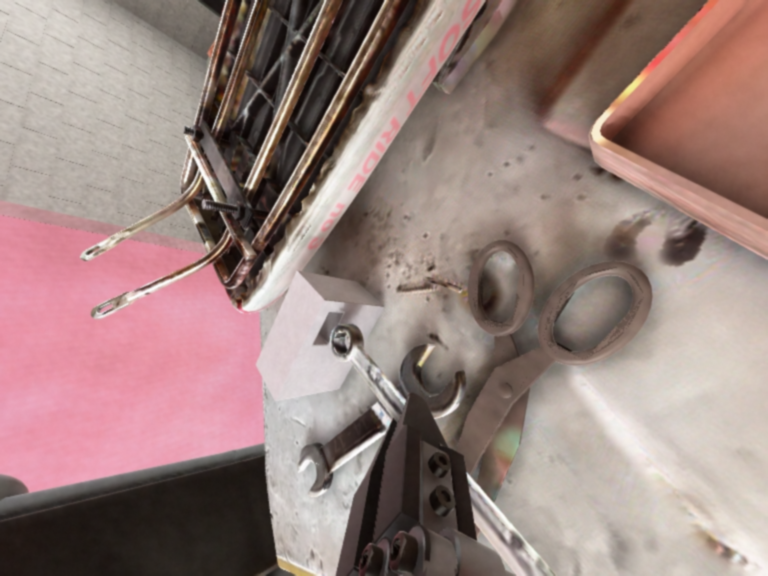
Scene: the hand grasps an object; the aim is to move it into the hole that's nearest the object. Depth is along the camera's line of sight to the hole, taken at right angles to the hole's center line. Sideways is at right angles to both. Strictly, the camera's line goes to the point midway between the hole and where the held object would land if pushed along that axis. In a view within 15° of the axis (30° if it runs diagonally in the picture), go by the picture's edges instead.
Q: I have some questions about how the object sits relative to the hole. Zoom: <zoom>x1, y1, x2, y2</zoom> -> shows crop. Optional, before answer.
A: <zoom>270, 270, 450, 450</zoom>
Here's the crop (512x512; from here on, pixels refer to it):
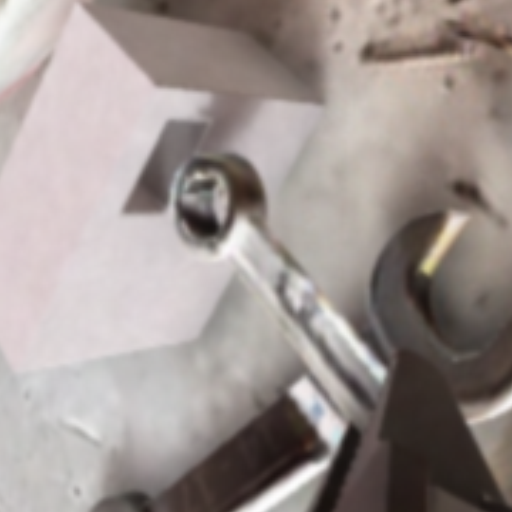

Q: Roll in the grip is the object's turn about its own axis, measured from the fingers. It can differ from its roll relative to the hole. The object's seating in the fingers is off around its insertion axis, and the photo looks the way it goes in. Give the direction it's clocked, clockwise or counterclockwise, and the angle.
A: counterclockwise, 6°

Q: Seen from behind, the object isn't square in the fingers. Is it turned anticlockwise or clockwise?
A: anticlockwise

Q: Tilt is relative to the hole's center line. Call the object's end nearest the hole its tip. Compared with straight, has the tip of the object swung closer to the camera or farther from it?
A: closer

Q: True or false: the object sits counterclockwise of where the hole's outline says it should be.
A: True.

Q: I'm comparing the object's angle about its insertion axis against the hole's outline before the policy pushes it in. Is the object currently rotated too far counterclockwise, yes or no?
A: Yes.

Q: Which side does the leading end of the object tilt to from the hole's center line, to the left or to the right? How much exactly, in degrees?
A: right, 1°

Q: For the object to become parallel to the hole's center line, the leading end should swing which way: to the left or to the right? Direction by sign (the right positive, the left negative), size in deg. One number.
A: -1
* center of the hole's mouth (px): (165, 167)
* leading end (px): (191, 172)
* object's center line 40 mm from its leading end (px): (326, 336)
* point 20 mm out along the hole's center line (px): (225, 237)
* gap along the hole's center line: 4.2 mm
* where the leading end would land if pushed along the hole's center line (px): (179, 159)
